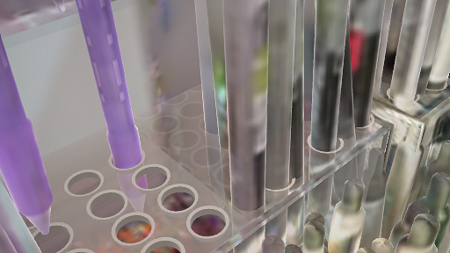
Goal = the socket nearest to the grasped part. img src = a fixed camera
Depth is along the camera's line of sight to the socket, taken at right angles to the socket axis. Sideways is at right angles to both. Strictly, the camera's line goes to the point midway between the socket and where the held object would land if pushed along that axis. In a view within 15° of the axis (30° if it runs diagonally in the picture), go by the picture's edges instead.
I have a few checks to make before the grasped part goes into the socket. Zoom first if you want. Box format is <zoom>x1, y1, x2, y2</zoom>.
<zoom>0, 113, 140, 253</zoom>
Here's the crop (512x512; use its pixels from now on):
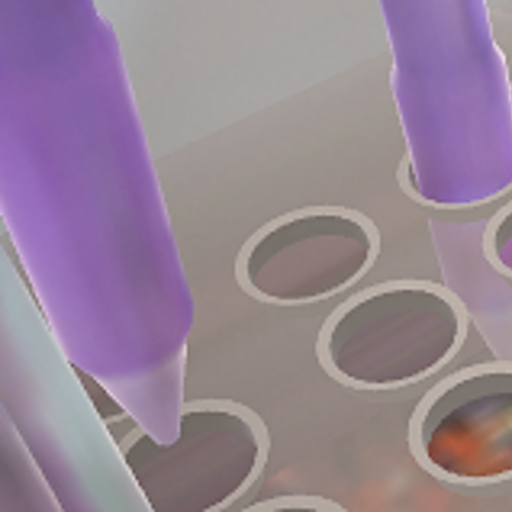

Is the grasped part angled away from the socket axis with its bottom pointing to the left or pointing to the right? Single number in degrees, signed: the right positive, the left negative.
-1

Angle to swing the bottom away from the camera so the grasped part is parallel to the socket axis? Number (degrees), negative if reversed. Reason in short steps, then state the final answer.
Bottom at (170, 443)
30 mm back along its center line: (82, 198)
If it were straight, that would be at (62, 179)
The difference has a component of 22.6 px nearer to the camera
At about 8.01 px/mm, that's 22.6 / 8.01 = 2.8 mm
Its rear end leans asin(2.8 / 30) = 5° that way, so its bottom points further from the camera
Final answer: -5

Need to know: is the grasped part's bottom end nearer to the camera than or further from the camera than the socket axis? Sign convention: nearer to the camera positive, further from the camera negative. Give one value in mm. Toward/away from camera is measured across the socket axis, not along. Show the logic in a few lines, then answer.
Bottom at (170, 443), socket at (186, 461)
Gap along the axis ≈ 0.7 mm
Pushed straight in, it lands at (172, 449)
Its miss has a component of 17.0 px further from the camera
Scale that way ≈ 8.34 px/mm
Offset = 17.0 / 8.34 = 2.0 mm
Final answer: -2.0
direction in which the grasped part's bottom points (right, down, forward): [-0.03, 0.76, 0.65]
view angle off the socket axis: 44 degrees
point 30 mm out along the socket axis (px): (81, 198)
